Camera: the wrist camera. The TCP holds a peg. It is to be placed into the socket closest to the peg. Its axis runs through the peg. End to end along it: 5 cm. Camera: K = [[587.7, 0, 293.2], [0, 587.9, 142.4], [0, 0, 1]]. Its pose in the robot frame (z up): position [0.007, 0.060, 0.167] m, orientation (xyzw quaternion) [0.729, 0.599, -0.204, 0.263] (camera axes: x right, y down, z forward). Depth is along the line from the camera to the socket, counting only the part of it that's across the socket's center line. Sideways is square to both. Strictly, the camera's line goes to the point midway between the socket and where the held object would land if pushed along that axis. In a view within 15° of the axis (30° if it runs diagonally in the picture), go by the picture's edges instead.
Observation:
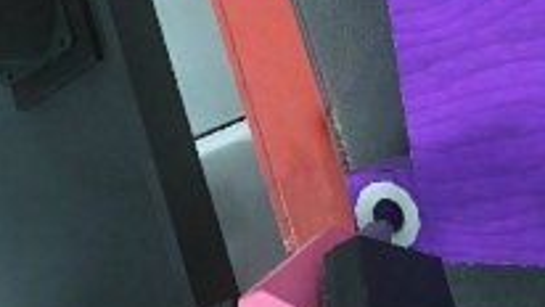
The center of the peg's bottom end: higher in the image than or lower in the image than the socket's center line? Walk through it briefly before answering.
Leading end at (386, 227), socket at (386, 216)
Gap along the axis ≈ 3.5 mm
Pushed straight in, it lands at (392, 224)
Its miss has a component of 9.2 px toward the bottom of the picture
Scale that way ≈ 3.8 px/mm
Offset = 9.2 / 3.8 = 2.4 mm
Final answer: Lower
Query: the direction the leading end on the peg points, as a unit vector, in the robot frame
[-0.19, 0.00, -0.98]
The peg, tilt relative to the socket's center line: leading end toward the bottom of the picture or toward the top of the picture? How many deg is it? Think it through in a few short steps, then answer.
Leading end at (386, 227)
30 mm back along its center line: (326, 285)
If it were straight, that would be at (320, 261)
The difference has a component of 24.4 px toward the bottom of the picture
At about 4.59 px/mm, that's 24.4 / 4.59 = 5.3 mm
Its tail end leans asin(5.3 / 30) = 10° that way, so its leading end points toward the top of the picture
Final answer: Up, 10°
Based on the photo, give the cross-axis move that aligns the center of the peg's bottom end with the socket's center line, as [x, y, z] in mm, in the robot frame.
[-2.0, -1.5, 0.0]
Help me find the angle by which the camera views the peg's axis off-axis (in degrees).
38°
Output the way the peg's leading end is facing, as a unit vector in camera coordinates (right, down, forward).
[0.56, -0.32, 0.76]
